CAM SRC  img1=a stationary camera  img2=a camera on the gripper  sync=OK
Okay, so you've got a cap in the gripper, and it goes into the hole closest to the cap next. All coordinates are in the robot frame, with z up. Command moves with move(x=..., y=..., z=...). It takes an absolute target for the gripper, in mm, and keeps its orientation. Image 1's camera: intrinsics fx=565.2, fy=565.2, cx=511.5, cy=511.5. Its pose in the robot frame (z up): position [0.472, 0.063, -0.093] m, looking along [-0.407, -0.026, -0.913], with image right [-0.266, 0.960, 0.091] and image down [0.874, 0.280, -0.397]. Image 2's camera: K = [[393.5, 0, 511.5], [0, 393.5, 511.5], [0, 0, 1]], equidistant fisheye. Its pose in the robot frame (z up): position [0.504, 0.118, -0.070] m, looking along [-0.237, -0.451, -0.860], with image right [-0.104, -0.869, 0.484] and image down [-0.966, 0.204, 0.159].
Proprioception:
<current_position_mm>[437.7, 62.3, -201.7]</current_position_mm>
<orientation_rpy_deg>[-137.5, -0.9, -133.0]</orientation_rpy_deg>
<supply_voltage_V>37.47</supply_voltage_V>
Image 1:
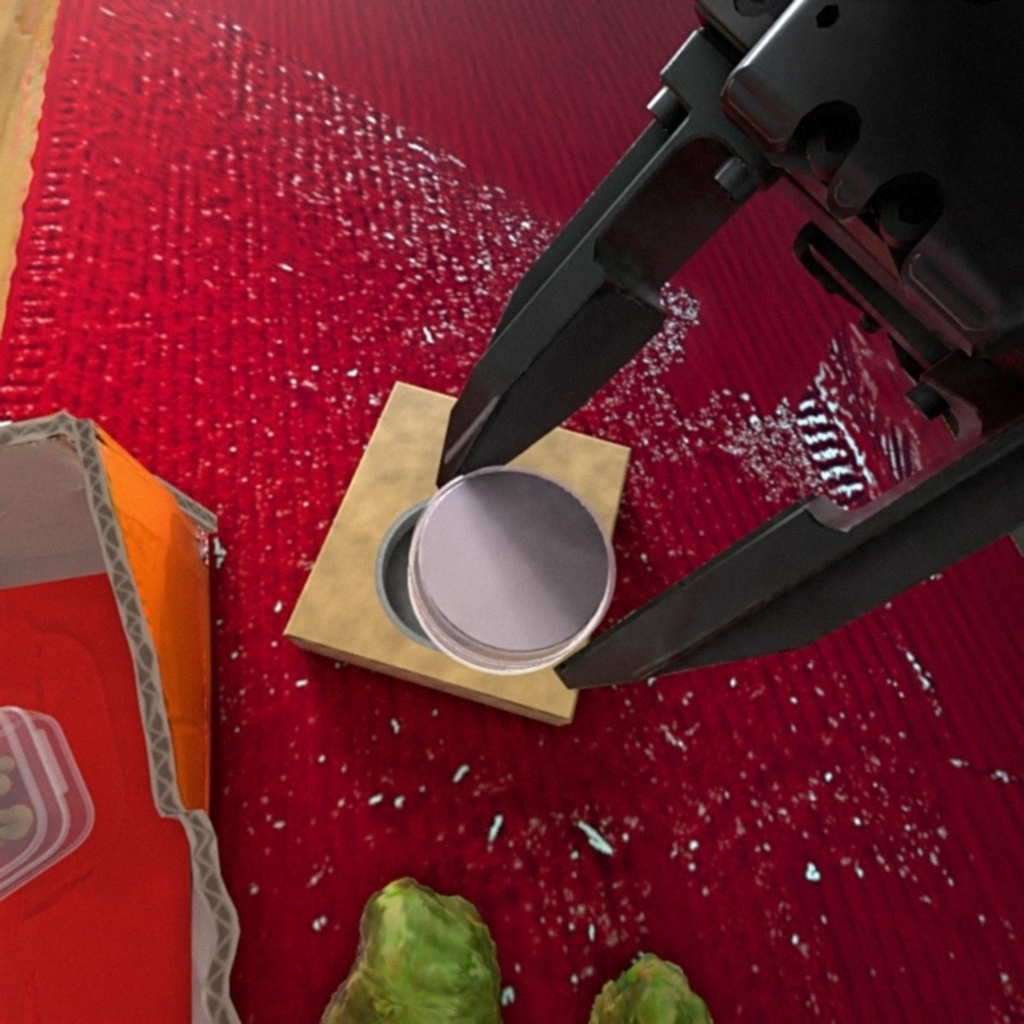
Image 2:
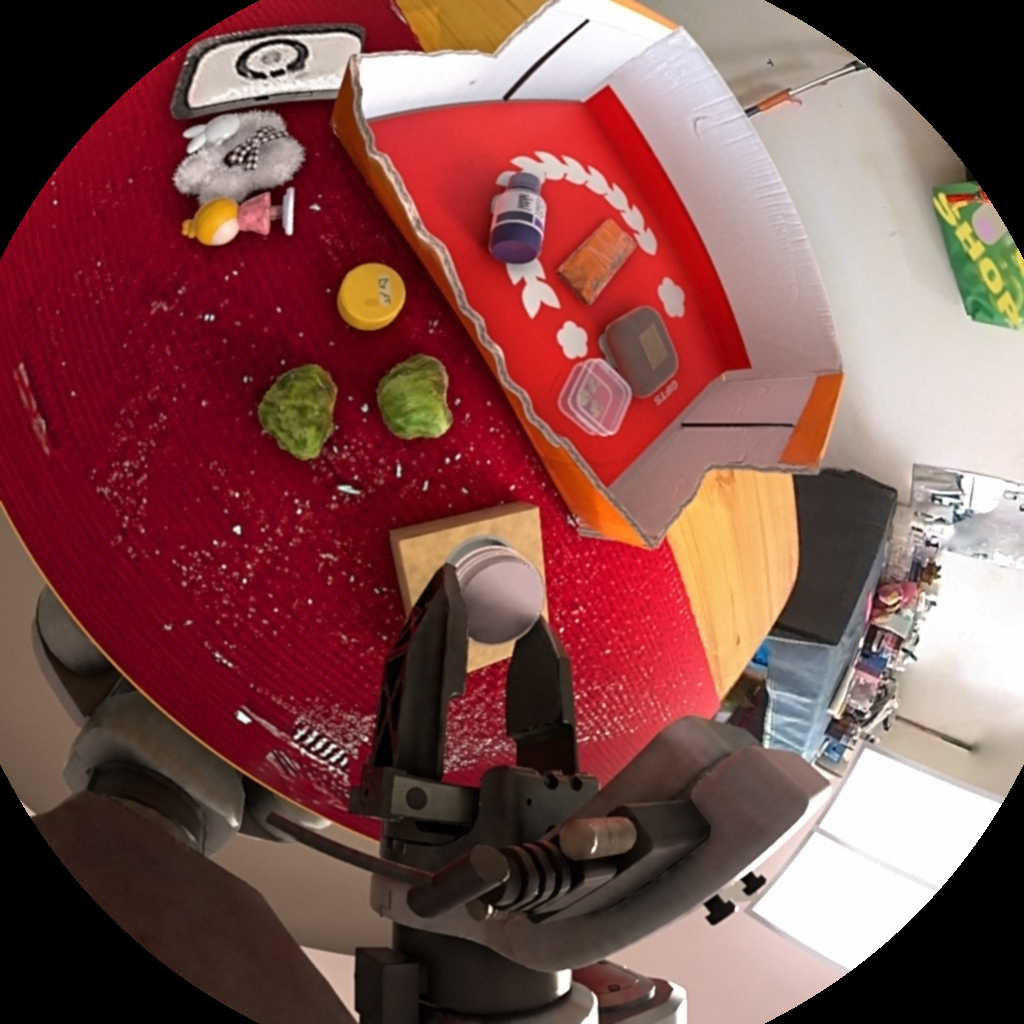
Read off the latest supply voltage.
37.47 V
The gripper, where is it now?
[437.7, 62.3, -201.7]
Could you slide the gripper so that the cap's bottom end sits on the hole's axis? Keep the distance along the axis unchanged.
move(x=427.2, y=49.9, z=-201.7)
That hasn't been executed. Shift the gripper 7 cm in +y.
move(x=437.7, y=132.3, z=-201.7)
